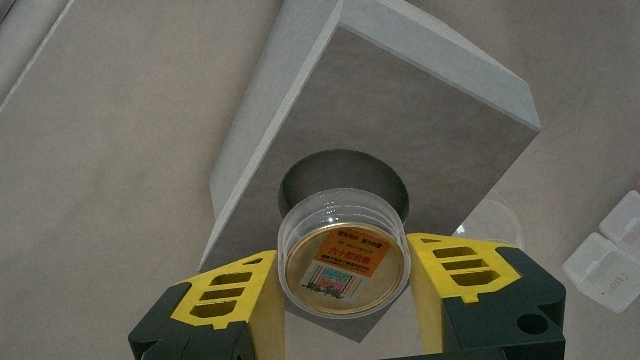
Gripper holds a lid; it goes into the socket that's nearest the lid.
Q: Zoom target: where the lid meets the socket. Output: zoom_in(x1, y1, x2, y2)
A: zoom_in(180, 90, 450, 360)
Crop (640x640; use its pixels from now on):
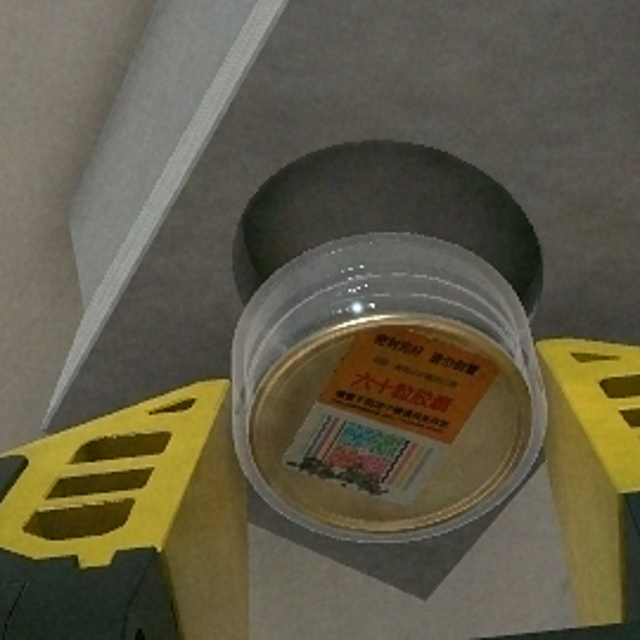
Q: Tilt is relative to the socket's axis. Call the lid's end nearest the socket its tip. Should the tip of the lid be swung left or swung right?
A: It should be swung right.
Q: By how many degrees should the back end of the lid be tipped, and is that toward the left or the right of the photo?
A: 9°, toward the left.
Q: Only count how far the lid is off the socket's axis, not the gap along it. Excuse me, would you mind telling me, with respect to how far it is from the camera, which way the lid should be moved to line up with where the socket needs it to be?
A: Nearer the camera
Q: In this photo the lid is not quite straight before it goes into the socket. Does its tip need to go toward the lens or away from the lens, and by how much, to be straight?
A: Toward the lens, 3°
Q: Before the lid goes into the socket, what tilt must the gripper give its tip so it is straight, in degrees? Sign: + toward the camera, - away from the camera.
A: +3°
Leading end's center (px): [381, 355]
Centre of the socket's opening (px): [386, 272]
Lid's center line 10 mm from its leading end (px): [387, 405]
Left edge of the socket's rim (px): [232, 251]
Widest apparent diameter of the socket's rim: 312 px
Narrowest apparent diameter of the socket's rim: 248 px
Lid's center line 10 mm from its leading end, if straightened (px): [374, 407]
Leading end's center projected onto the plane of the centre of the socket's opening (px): [390, 287]
